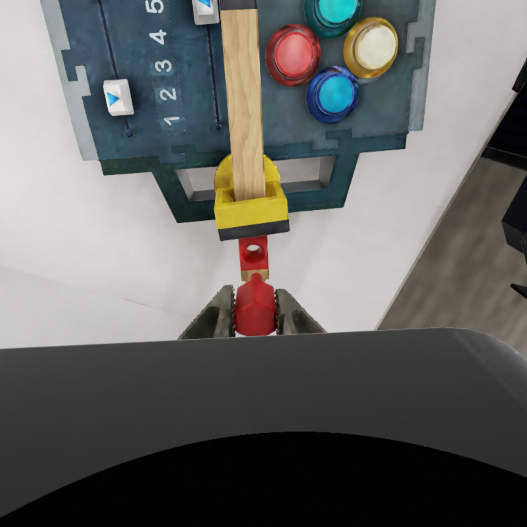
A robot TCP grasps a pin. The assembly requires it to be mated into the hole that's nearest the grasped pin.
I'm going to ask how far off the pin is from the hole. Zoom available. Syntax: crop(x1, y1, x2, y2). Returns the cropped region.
crop(190, 220, 290, 320)
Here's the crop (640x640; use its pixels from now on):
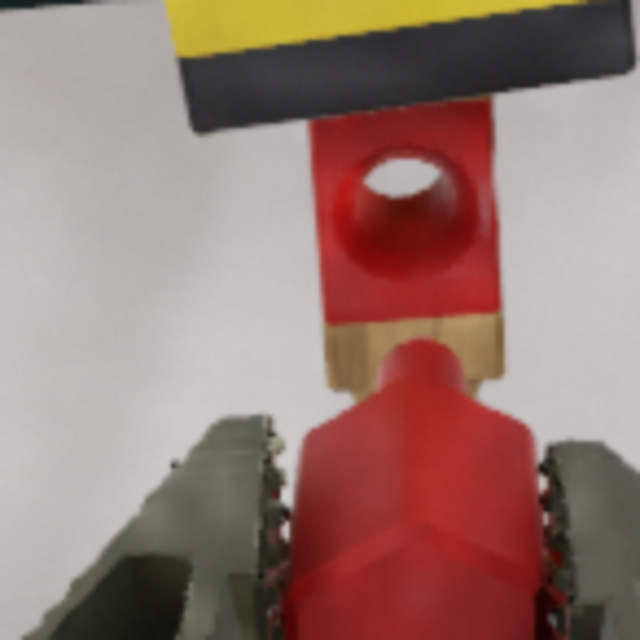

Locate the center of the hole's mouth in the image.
(406, 214)

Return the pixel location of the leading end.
(421, 352)

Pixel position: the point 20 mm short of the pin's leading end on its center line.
(420, 474)

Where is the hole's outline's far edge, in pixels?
(413, 275)

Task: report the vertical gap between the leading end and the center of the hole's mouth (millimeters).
19.9

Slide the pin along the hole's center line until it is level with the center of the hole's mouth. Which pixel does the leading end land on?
(408, 247)

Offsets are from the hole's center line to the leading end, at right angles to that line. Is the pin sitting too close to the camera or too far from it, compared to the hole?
Too far

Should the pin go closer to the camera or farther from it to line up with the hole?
Closer
